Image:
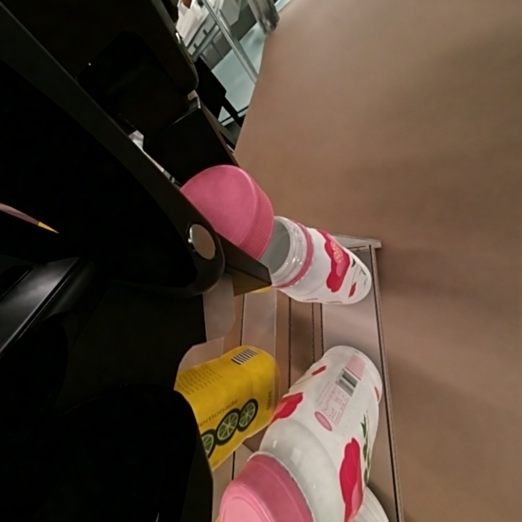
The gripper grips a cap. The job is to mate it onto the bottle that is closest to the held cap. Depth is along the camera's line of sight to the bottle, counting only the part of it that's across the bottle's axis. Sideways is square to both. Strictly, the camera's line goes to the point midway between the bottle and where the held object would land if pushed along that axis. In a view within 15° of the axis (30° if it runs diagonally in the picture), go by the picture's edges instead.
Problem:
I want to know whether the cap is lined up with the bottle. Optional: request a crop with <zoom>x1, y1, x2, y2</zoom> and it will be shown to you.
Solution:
<zoom>150, 130, 350, 330</zoom>
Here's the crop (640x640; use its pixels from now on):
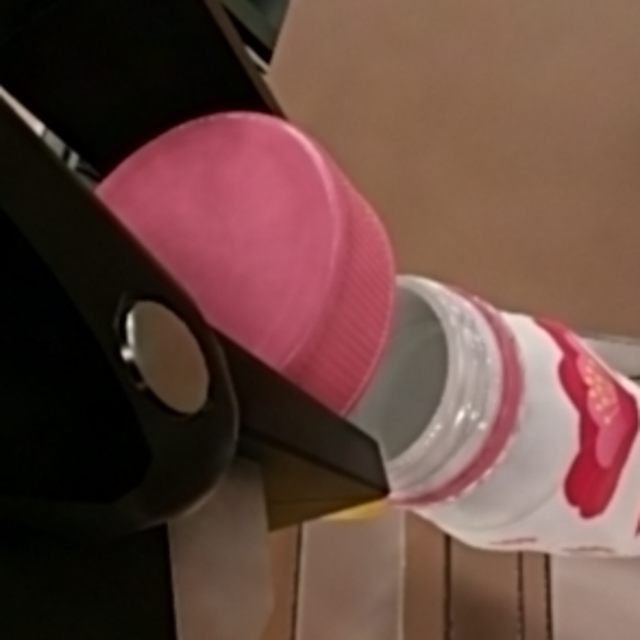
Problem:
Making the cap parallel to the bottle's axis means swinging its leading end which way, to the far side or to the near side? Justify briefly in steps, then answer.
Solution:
If it were straight, the cap would be seen about 56° from end-on
It's seen about 44° from end-on
Its rear end leans 56 - 44 = 12° to the near side, so its leading end points to the far side
Answer: Near side
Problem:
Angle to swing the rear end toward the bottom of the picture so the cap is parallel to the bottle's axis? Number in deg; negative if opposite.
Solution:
9
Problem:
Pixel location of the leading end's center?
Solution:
(236, 318)
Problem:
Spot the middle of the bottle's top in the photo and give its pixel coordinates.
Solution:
(363, 375)
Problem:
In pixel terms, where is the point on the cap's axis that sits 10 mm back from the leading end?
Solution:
(180, 278)
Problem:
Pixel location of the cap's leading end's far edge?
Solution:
(136, 271)
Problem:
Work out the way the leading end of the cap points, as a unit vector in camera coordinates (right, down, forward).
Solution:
[0.38, 0.25, 0.89]
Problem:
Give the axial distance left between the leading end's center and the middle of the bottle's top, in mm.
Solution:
26.2
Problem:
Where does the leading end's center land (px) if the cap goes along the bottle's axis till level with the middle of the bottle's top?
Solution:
(365, 372)
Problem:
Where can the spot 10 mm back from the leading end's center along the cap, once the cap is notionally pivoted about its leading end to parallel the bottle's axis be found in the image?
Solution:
(162, 287)
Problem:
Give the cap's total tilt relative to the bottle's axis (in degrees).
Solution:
16
